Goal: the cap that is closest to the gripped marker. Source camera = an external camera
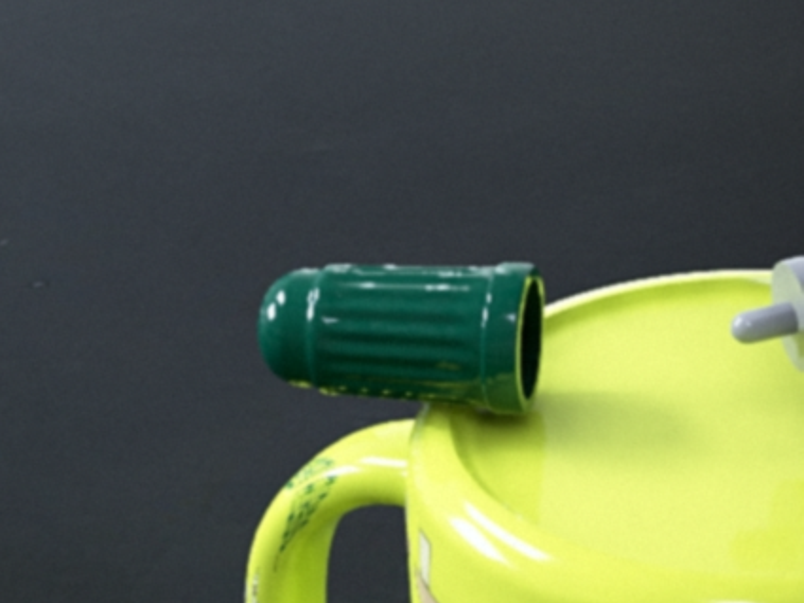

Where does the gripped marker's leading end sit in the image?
(731, 332)
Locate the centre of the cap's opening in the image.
(531, 339)
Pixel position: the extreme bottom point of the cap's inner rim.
(527, 400)
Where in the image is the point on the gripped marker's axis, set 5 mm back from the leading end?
(771, 322)
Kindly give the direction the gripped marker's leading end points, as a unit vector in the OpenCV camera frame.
[-0.97, 0.23, -0.07]
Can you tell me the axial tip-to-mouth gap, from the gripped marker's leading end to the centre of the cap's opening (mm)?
24.6 mm
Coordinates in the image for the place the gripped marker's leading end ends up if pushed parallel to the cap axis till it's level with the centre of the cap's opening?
(525, 321)
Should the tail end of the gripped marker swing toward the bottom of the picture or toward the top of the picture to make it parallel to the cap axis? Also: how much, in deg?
Down, 16 degrees
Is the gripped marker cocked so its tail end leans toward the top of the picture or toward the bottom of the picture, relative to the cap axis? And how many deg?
Up, 16 degrees
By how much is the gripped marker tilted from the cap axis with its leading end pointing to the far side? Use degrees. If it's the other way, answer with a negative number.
-23
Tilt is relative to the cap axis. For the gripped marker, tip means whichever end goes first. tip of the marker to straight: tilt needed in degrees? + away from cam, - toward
+23°
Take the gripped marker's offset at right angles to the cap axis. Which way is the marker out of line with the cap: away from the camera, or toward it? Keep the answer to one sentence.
It is out of line toward the camera.
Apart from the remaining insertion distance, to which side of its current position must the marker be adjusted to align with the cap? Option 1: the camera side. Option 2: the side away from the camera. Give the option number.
2
